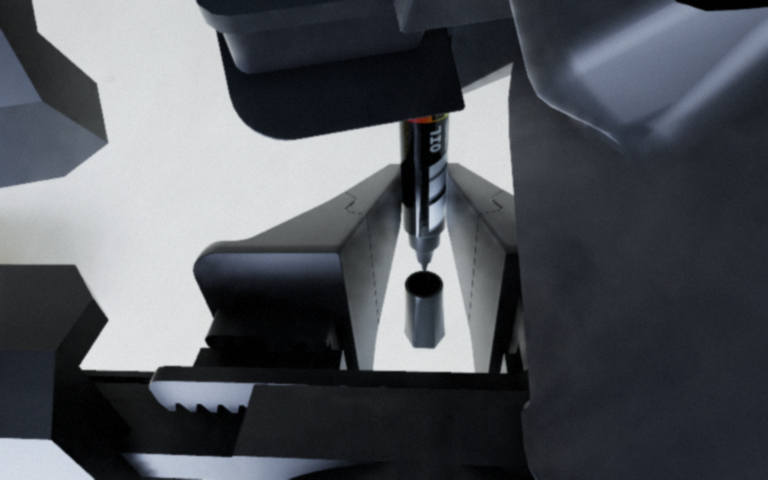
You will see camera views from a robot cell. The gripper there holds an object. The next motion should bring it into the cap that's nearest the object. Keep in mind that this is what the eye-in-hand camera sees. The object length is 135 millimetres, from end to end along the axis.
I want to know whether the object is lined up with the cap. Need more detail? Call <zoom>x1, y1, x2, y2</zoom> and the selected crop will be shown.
<zoom>380, 200, 490, 310</zoom>
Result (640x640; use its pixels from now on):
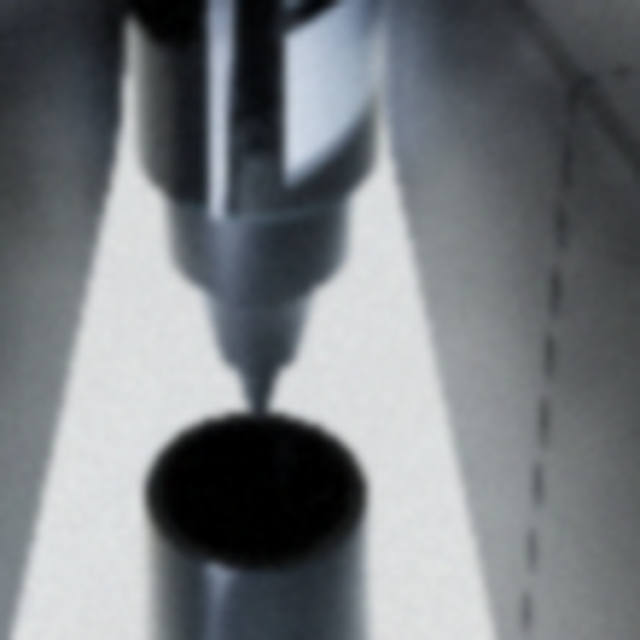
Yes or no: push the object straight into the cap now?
Yes. It's lined up and straight, so push it straight in.
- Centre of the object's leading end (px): (258, 412)
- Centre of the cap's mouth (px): (255, 488)
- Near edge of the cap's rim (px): (256, 559)
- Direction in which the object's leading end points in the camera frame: [0.06, 0.74, 0.67]
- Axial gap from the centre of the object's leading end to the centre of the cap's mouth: 5.4 mm
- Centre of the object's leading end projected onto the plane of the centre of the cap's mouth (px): (259, 471)
